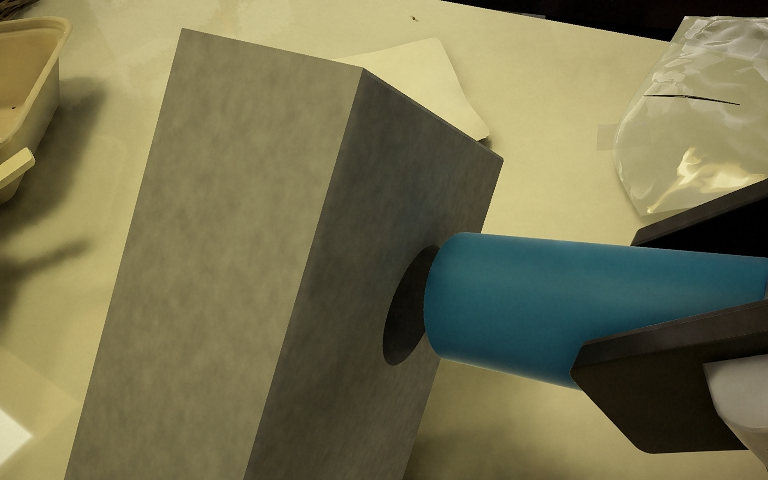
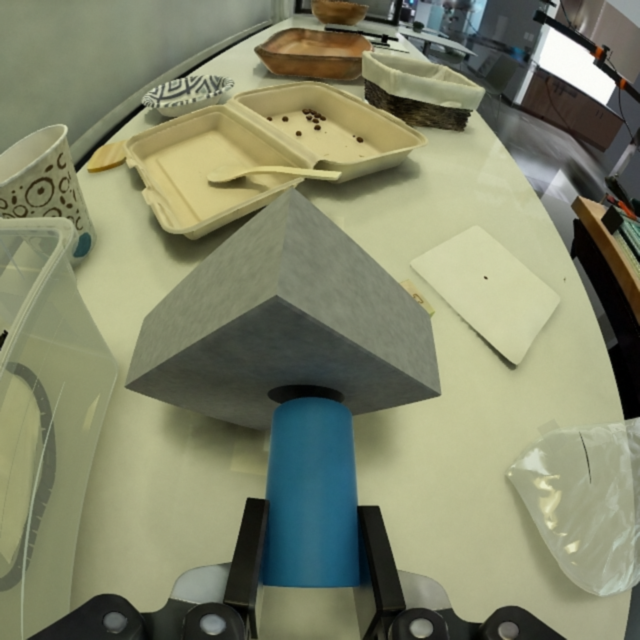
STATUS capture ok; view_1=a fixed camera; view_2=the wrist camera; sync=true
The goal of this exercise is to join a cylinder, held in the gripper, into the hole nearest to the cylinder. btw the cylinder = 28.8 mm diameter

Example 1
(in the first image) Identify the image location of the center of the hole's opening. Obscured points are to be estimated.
(415, 305)
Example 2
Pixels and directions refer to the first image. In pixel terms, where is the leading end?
(457, 295)
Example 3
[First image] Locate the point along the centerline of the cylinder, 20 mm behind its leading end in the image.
(542, 308)
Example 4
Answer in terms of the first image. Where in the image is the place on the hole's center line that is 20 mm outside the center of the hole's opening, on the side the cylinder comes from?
(494, 336)
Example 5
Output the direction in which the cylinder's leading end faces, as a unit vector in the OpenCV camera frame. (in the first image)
[-0.80, -0.08, 0.59]
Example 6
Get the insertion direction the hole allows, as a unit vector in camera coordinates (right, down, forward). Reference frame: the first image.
[-0.86, -0.30, 0.41]
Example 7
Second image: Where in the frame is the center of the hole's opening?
(306, 397)
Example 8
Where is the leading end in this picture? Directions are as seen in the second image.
(312, 418)
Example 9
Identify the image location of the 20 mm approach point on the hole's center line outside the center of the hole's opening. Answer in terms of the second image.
(303, 448)
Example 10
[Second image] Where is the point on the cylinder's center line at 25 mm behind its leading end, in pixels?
(311, 483)
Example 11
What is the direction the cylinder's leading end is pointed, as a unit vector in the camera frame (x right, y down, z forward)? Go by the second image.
[0.00, -0.67, 0.74]
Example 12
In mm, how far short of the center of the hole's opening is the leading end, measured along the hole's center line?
9.6 mm
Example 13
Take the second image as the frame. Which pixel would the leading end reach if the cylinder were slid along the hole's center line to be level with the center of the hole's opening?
(313, 393)
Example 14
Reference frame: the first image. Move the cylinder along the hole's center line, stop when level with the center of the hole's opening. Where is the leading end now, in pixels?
(419, 281)
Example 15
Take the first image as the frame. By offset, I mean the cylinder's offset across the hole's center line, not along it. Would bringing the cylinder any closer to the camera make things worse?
Yes
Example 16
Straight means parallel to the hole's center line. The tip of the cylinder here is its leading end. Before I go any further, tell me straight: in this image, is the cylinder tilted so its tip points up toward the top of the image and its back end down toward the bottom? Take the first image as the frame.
No
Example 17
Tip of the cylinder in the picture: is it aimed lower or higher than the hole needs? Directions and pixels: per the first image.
lower
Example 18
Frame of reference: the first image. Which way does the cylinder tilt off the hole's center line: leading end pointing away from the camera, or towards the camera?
Away
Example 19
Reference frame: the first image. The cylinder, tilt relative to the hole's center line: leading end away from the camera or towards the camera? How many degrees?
13 deg away
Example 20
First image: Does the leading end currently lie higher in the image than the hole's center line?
Yes
